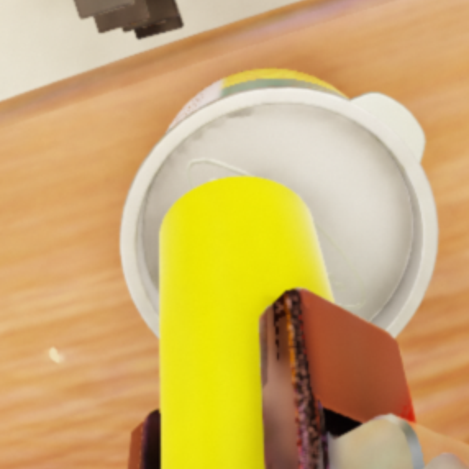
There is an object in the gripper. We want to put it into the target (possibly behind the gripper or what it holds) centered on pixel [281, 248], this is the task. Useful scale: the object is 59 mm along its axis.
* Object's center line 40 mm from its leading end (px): (258, 410)

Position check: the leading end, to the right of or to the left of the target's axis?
Left
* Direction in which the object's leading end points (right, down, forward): [-0.03, -0.54, 0.84]
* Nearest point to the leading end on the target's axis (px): (283, 260)
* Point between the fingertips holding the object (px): (256, 382)
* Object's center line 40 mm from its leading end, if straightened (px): (235, 326)

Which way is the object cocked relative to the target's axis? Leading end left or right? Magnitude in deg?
Left, 3°
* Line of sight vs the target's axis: 19°
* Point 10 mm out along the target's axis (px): (284, 266)
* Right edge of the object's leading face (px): (313, 226)

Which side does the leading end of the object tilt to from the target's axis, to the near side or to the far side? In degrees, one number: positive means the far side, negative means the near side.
-24

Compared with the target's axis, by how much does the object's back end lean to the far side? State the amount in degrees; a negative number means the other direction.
24
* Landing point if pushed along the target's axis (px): (236, 226)
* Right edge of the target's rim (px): (422, 233)

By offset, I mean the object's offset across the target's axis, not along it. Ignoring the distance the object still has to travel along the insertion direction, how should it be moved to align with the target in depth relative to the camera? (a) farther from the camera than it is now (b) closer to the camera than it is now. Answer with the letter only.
a
